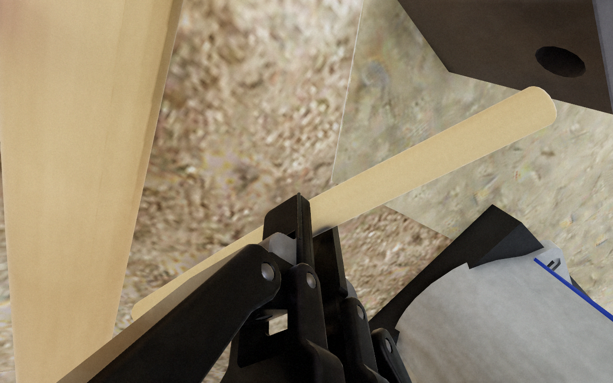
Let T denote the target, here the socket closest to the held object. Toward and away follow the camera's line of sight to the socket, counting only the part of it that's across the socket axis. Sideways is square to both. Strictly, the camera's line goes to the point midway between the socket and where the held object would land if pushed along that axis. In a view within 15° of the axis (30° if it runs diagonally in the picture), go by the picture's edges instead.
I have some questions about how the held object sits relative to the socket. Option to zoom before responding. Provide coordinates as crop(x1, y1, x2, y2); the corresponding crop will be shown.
crop(333, 0, 613, 280)
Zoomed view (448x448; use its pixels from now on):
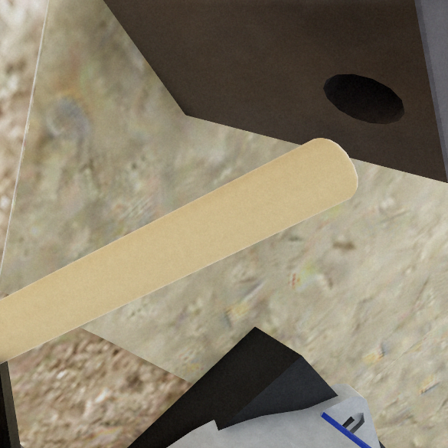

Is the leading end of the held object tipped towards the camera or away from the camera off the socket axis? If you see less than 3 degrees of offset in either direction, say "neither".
neither

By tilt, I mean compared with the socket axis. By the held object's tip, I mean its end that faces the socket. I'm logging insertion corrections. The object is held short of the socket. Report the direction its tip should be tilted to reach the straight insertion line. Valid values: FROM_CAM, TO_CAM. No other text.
FROM_CAM

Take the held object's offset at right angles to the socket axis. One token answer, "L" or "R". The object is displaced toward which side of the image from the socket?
R

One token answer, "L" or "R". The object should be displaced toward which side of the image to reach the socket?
L

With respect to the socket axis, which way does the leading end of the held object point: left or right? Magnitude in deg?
right, 23 degrees

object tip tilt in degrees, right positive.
23

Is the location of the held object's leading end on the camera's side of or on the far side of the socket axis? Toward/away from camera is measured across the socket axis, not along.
camera's side

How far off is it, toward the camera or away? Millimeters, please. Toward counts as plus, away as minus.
+3.3 mm

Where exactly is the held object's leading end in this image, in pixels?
(339, 164)

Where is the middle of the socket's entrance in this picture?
(362, 99)

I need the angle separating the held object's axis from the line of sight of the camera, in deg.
72 degrees

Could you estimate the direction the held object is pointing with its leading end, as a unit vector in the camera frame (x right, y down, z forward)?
[0.79, -0.46, -0.41]

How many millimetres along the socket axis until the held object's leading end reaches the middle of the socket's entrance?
13.5 mm

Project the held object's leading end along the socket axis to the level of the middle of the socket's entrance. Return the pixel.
(395, 104)
